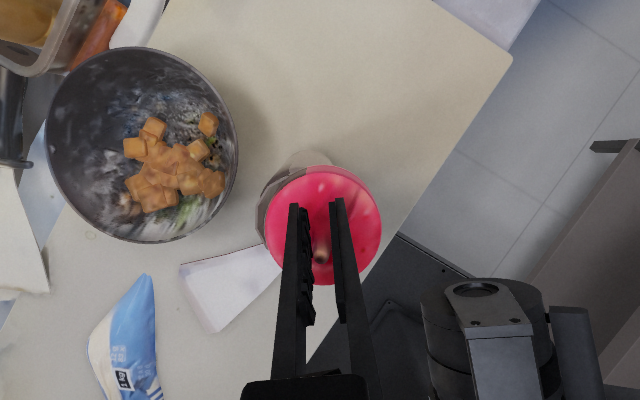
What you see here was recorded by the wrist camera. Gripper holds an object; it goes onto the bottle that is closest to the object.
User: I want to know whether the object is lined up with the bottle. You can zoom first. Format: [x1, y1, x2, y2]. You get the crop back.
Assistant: [200, 80, 420, 300]
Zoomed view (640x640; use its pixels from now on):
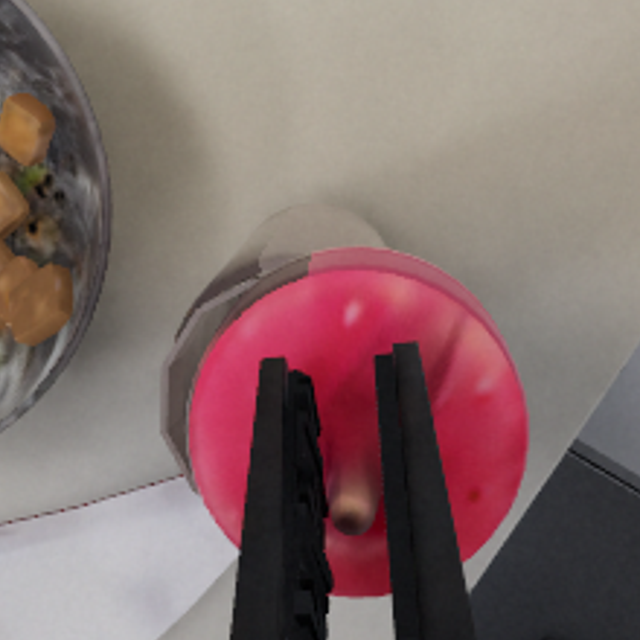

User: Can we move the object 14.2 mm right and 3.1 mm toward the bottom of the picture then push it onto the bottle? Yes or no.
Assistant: No. That move goes the wrong way. Move the object 14.2 mm left and 3.1 mm toward the bottom of the picture. Then slide it straight on.

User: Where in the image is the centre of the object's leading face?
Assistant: (357, 406)

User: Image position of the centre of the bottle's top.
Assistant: (289, 406)

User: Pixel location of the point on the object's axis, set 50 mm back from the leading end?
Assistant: (346, 484)

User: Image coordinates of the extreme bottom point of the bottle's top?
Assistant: (290, 532)

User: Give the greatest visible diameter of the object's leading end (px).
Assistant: 319 px

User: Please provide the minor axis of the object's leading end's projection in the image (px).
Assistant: 310 px

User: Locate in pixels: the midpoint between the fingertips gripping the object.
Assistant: (346, 396)

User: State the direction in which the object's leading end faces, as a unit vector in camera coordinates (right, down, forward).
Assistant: [0.04, -0.16, 0.99]

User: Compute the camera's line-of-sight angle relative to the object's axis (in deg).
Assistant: 13°

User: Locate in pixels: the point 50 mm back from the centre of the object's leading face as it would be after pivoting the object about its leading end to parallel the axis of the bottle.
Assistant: (355, 482)

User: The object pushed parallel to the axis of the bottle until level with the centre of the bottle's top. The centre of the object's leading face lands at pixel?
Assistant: (358, 391)
